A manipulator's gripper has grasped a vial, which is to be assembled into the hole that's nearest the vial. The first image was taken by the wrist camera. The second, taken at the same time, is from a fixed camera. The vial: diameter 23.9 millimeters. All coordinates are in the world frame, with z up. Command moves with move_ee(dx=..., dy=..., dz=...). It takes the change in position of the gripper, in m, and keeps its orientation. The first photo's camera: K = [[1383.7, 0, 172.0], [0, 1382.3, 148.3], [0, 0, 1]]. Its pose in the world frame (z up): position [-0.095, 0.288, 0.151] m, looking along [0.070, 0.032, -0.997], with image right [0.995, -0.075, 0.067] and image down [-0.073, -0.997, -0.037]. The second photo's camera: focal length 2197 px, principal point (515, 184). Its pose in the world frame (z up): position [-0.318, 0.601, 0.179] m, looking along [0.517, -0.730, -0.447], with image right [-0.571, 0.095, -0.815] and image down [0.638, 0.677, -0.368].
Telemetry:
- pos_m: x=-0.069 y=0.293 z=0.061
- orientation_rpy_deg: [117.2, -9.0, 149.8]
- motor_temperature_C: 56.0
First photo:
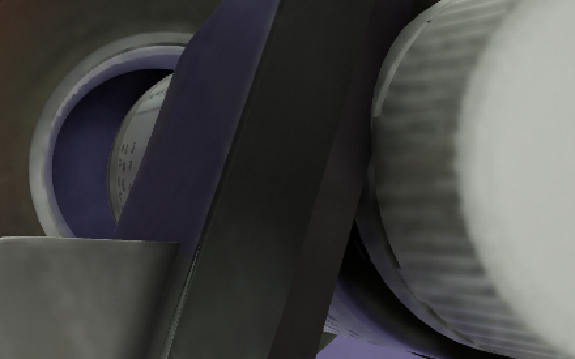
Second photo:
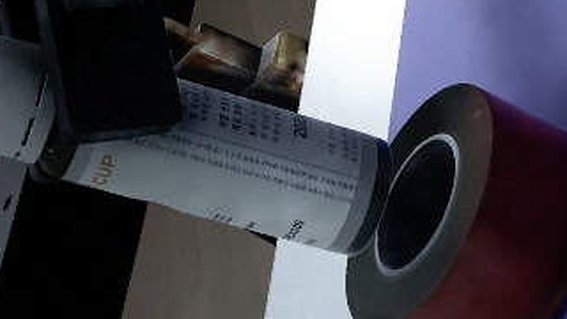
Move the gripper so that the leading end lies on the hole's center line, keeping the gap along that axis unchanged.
move_ee(dx=-0.004, dy=0.002, dz=0.000)

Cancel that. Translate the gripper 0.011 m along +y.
move_ee(dx=0.000, dy=0.011, dz=0.000)

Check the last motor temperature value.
56.0 C
